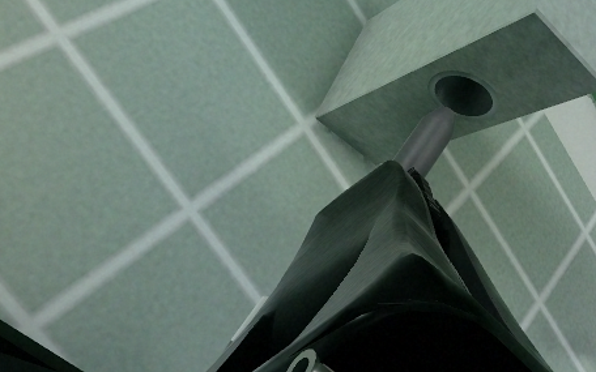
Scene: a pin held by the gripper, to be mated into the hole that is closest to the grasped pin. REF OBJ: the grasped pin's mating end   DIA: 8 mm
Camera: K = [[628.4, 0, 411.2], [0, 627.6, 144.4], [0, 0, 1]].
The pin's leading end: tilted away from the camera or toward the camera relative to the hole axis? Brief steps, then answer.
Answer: If it were straight, the pin would be seen about 55° from end-on
It's seen about 63° from end-on
Its tail end leans 63 - 55 = 8° away from the camera, so its leading end points toward the camera
Answer: Toward
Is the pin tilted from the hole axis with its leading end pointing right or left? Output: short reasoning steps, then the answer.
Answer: Leading end at x=448, y=111
10 mm back along its center line: x=425, y=145
If it were straight, that would be at x=434, y=146
The difference has a component of 8.9 px left
At about 4.57 px/mm, that's 8.9 / 4.57 = 1.9 mm
Its tail end leans asin(1.9 / 10) = 11° that way, so its leading end points right
Answer: Right
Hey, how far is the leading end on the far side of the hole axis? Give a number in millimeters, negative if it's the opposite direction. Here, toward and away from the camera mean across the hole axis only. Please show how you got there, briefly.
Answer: Leading end at x=448, y=111, hole at x=463, y=96
Gap along the axis ≈ 4.2 mm
Pushed straight in, it lands at x=453, y=97
Its miss has a component of 4.4 px away from the camera
Scale that way ≈ 2.64 px/mm
Offset = 4.4 / 2.64 = 1.7 mm
Answer: 1.7
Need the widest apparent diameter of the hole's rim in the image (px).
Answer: 61
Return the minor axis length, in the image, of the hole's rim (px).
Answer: 37
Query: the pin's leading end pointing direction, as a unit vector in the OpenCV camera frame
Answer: [0.53, -0.76, 0.38]
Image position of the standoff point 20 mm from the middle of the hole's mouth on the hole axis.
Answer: x=435, y=167
